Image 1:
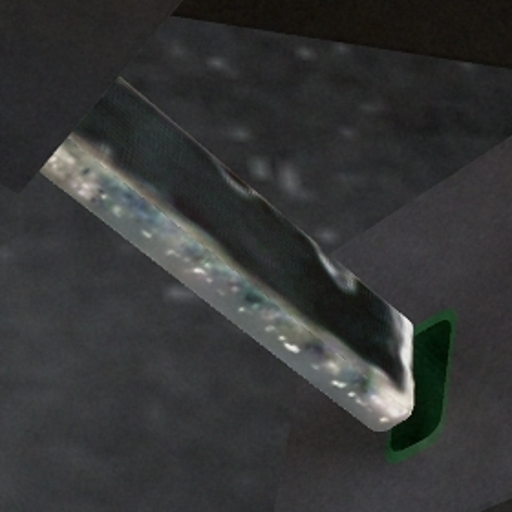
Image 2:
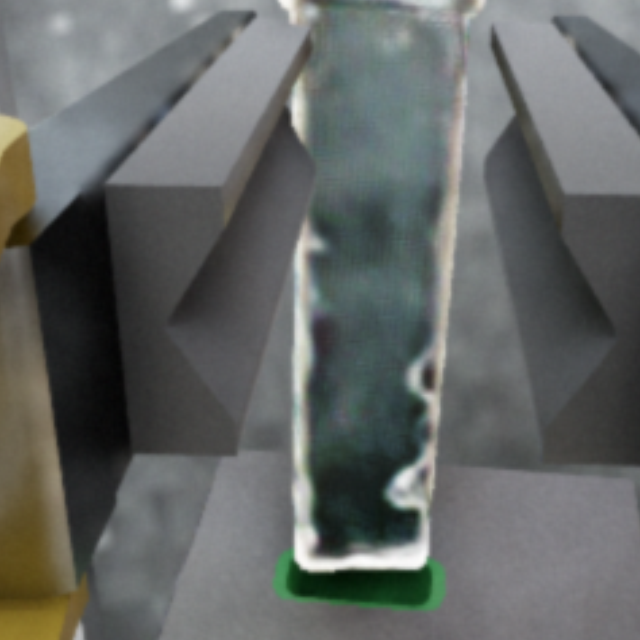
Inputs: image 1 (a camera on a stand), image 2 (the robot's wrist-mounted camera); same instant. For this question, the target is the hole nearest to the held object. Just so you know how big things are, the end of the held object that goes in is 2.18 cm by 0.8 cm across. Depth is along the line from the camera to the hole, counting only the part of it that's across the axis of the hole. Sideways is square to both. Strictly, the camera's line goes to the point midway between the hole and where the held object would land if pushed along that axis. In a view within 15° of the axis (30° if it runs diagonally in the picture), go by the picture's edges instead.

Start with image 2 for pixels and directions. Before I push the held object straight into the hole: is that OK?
No. Turn the held object 8 degrees clockwise, as seen from its rear end. Move the held object 2 mm toward the camera. Then guide it straight in.
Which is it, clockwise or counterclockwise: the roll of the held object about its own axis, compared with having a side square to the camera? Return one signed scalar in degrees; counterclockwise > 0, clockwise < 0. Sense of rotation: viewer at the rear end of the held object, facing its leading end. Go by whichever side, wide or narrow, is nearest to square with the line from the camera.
3
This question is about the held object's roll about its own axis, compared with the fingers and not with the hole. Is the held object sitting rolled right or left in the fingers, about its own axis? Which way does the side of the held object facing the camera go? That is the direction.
right
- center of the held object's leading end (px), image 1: [401, 381]
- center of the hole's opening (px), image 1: [421, 384]
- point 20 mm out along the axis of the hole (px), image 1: [330, 310]
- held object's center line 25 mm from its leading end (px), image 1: [284, 287]
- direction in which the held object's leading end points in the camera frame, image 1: [0.74, 0.48, 0.46]
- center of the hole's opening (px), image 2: [359, 578]
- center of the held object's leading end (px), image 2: [361, 559]
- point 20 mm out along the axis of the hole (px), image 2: [360, 484]
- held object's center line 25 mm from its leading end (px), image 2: [365, 438]
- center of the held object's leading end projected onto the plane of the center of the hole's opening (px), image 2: [360, 568]
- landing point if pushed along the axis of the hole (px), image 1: [410, 389]
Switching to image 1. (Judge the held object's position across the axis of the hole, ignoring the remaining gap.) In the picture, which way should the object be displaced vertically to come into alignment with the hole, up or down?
Up
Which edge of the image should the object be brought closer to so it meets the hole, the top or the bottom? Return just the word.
top
